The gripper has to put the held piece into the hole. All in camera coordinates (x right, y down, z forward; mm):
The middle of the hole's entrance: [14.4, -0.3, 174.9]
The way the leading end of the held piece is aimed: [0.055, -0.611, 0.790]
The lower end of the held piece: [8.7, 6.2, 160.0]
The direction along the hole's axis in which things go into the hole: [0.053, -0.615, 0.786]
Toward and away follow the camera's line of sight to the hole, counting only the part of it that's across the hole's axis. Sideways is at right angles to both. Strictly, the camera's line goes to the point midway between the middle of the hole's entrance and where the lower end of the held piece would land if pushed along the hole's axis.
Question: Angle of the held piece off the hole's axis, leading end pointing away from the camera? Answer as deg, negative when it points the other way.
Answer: 0
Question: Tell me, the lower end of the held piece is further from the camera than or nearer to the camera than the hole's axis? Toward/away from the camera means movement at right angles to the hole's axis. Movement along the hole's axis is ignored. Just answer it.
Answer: nearer
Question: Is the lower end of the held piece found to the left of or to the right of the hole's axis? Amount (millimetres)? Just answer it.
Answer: 4.6 mm left
